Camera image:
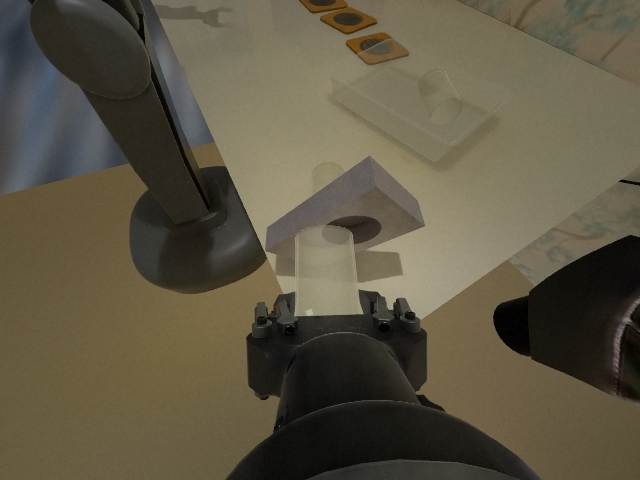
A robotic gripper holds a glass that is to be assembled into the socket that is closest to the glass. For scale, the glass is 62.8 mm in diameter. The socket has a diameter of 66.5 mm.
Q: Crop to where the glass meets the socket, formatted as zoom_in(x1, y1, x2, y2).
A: zoom_in(250, 180, 430, 360)
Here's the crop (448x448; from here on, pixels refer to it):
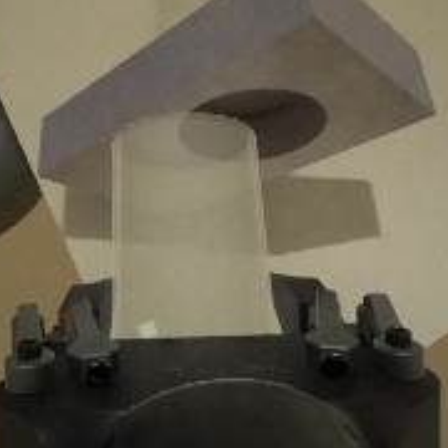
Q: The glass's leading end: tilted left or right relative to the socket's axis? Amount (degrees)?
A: Right, 1°
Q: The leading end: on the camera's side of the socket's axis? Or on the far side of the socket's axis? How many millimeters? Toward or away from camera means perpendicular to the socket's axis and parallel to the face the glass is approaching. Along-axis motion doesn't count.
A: Hard to tell from this view: somewhere between 13.0 mm to the camera's side and 3.0 mm to the camera's side. A closer look or another angle would help.
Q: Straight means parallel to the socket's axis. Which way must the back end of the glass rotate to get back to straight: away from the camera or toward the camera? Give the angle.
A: Toward the camera, 4°
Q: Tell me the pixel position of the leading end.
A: (184, 143)
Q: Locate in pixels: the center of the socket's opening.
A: (252, 129)
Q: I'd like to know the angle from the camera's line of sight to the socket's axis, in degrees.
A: 62°
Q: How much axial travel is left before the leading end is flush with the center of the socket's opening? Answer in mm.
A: 6.9 mm
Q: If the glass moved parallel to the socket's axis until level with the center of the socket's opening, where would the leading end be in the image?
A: (183, 129)
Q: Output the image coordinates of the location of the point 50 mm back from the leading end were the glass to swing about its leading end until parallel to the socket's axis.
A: (190, 254)
